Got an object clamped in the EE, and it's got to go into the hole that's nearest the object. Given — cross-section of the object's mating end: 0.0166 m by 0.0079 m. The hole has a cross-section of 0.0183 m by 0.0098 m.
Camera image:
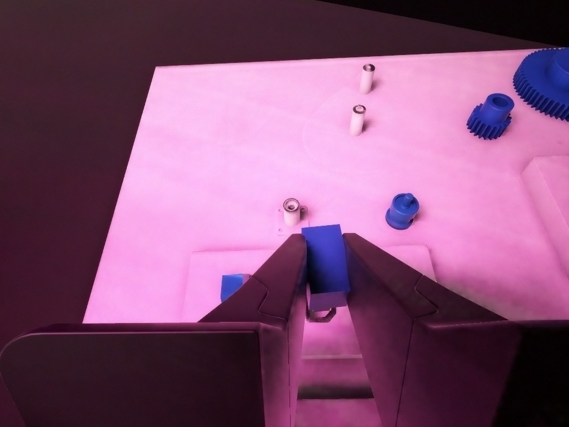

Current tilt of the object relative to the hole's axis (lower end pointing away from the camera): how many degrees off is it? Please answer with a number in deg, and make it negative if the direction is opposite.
0
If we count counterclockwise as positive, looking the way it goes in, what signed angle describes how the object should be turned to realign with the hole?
-5°
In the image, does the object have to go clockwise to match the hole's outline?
Yes.
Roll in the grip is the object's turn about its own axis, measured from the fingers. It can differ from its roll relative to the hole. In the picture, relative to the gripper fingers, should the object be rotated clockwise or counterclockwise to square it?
It should be rotated clockwise.
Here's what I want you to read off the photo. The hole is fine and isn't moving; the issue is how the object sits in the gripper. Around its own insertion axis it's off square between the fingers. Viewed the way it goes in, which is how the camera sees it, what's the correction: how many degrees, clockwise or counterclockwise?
6 degrees clockwise
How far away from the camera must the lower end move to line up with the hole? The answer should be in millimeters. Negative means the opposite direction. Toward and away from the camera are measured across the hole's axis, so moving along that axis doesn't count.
+8
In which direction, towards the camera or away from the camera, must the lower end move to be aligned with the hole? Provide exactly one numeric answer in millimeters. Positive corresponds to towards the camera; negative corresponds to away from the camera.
-8
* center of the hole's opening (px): (319, 296)
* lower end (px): (320, 287)
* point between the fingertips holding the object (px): (320, 249)
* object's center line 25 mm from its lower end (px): (325, 259)
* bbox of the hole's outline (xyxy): [308, 277, 331, 317]
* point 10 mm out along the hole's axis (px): (320, 289)
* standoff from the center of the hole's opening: 34 mm
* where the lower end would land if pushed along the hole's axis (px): (316, 313)
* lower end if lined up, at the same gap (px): (323, 268)
